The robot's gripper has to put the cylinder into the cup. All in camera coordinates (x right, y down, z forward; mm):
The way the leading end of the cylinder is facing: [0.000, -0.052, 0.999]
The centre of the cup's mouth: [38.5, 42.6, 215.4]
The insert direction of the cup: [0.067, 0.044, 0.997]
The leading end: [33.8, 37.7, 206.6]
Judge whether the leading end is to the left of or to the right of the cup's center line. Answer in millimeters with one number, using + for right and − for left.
-4
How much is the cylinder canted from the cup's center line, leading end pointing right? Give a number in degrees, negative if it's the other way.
-4
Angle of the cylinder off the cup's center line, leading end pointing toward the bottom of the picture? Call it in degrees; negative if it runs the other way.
-6
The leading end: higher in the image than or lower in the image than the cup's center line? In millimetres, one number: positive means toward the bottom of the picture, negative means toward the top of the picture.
-5
